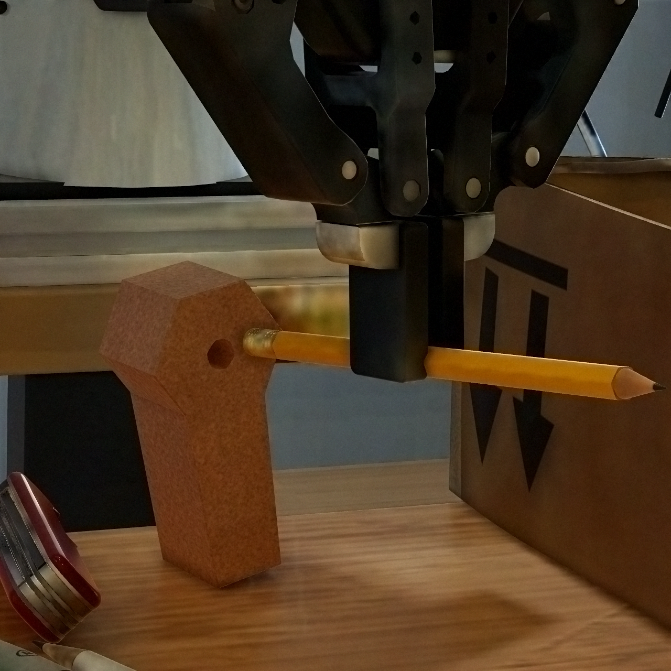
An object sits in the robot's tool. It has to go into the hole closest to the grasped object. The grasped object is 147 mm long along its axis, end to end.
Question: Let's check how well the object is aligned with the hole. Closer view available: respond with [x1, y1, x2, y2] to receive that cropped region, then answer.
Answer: [200, 210, 390, 400]
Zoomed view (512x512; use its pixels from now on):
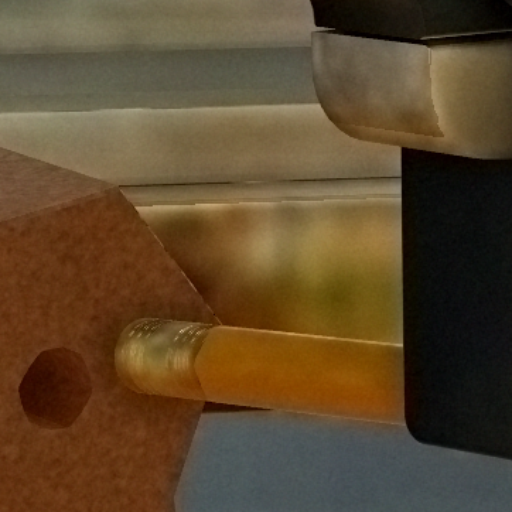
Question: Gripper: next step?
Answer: Tilt the object's rear end 8° toward the bottom of the picture, pivoting on its leading end. Shift the object 0.63 cm toward the bottom of the picture and 0.28 cm further from the camera. Then push it straight in.
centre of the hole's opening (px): [55, 388]
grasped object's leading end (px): [145, 353]
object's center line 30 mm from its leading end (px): [334, 375]
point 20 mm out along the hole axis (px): [166, 431]
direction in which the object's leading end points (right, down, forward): [-0.61, -0.06, 0.79]
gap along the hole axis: 1.61 cm
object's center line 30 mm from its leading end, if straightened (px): [321, 418]
